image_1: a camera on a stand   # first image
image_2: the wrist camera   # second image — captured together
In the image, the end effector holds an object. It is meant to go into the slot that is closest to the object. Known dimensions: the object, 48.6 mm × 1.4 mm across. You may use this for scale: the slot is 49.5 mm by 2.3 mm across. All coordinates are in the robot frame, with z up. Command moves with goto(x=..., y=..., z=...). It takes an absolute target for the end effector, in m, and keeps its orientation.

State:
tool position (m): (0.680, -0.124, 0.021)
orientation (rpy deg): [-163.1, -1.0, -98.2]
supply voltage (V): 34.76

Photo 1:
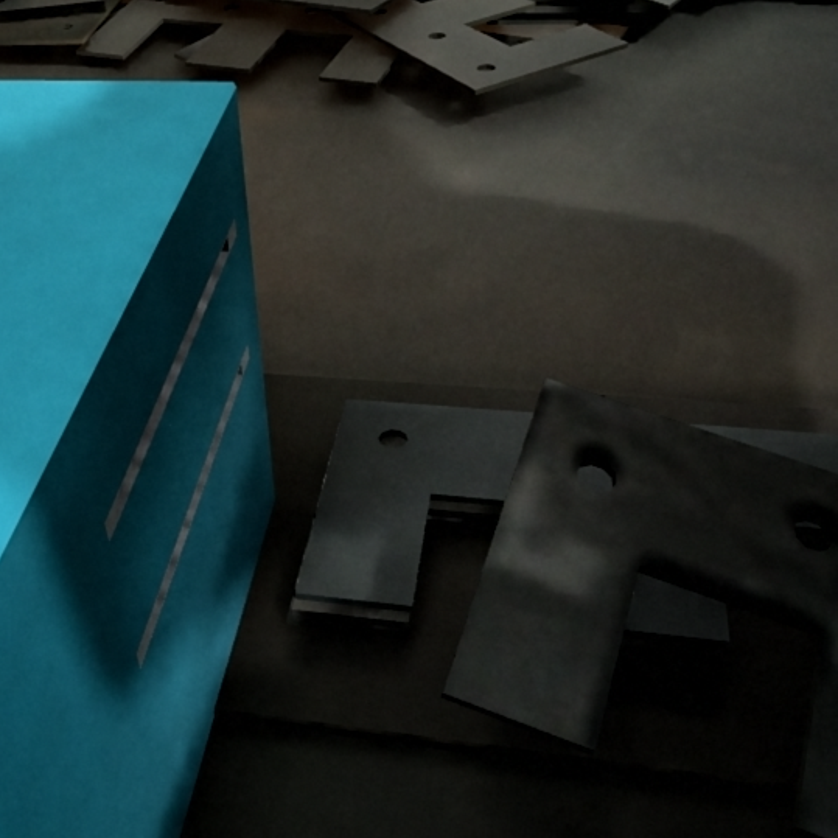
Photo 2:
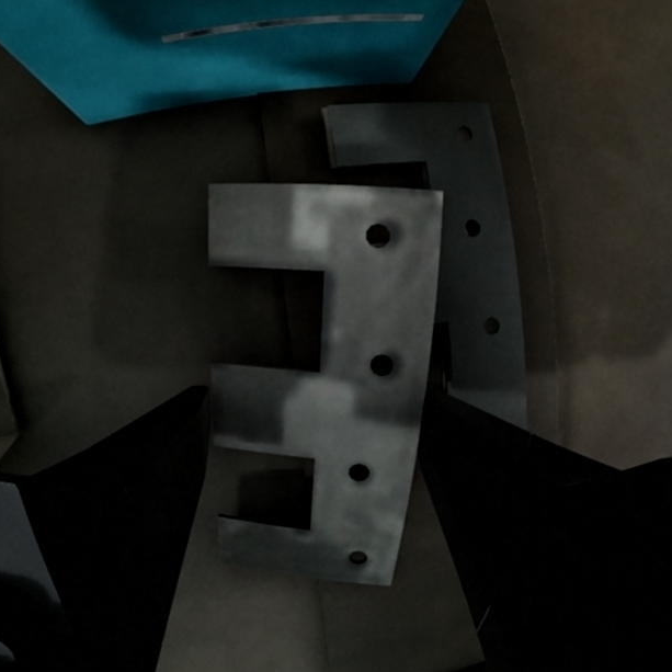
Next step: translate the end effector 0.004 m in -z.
goto(x=0.680, y=-0.124, z=0.017)
